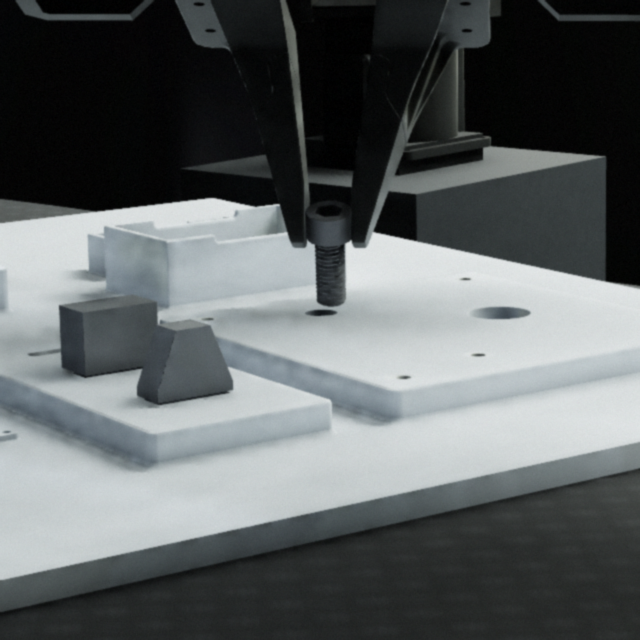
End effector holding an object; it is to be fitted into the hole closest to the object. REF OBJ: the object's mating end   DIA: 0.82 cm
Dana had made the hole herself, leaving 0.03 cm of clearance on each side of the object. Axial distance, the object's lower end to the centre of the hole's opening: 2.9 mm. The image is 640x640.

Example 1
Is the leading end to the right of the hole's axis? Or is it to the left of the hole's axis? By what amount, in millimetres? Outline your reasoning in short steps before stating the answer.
Leading end at [331, 300], hole at [320, 312]
Gap along the axis ≈ 2.9 mm
Pushed straight in, it lands at [331, 310]
Its miss has a component of 10.7 px right
Scale that way ≈ 3.6 px/mm
Offset = 10.7 / 3.6 = 3.0 mm
Answer: right, 3.0 mm

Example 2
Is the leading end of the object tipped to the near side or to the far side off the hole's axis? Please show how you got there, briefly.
If it were straight, the object would be seen about 79° from end-on
It's seen about 61° from end-on
Its top leans 79 - 61 = 18° to the near side, so its leading end points to the far side
Answer: far side

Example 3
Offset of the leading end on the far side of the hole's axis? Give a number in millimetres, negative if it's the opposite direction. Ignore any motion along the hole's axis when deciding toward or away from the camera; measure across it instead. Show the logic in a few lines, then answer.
Leading end at [331, 300], hole at [320, 312]
Gap along the axis ≈ 2.9 mm
Pushed straight in, it lands at [331, 310]
Its miss has a component of 1.5 px to the far side
Scale that way ≈ 0.72 px/mm
Offset = 1.5 / 0.72 = 2.1 mm
Answer: +2.1

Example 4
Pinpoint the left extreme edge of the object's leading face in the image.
[316, 300]

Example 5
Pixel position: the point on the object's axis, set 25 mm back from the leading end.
[328, 220]

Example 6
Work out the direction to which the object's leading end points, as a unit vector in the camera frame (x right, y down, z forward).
[0.03, 0.87, 0.49]

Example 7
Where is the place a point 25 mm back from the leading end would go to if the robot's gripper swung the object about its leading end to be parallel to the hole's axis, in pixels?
[329, 211]
